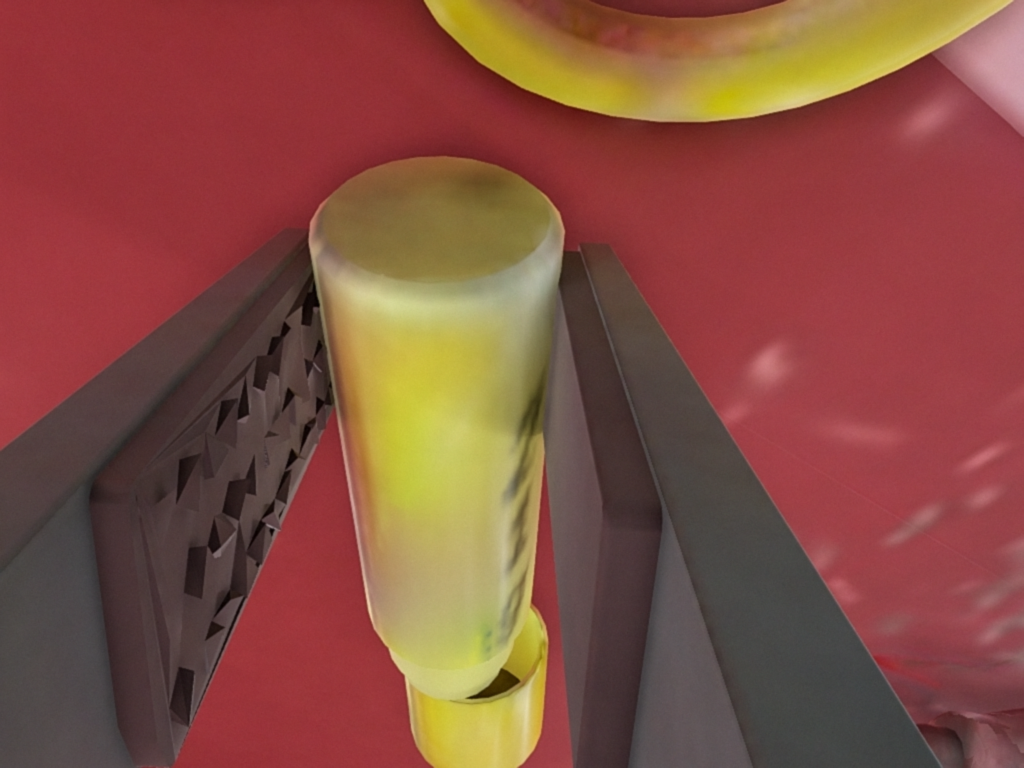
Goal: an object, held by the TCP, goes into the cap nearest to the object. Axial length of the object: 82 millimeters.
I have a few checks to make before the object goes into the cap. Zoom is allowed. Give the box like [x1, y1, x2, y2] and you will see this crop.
[230, 248, 750, 768]
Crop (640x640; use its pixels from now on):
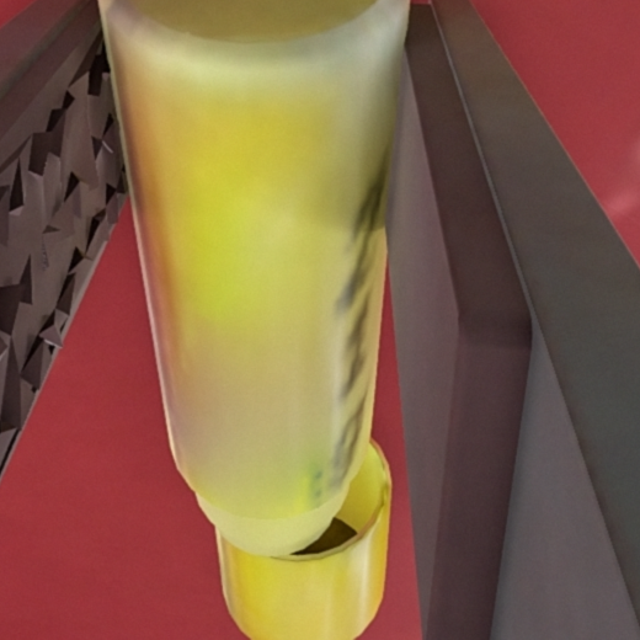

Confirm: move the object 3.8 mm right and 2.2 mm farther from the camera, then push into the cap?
Not yet. Swing the object's tail end 5° farther from the camera, pivoting on its leading end. Then make that move, and push it straight in.

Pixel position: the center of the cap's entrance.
(301, 482)

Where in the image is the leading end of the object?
(273, 493)

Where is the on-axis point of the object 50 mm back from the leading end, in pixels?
(264, 240)

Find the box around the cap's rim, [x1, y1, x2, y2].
[222, 418, 379, 554]

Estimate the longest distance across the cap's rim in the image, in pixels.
158 px

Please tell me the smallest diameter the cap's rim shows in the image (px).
136 px

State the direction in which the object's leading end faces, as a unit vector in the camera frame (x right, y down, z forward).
[-0.03, 0.72, 0.70]

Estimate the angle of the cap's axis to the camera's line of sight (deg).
33°

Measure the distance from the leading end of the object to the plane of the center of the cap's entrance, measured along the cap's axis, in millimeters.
1.2 mm

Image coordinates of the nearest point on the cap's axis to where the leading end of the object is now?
(301, 477)

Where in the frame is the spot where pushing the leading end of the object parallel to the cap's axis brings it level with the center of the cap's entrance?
(273, 498)
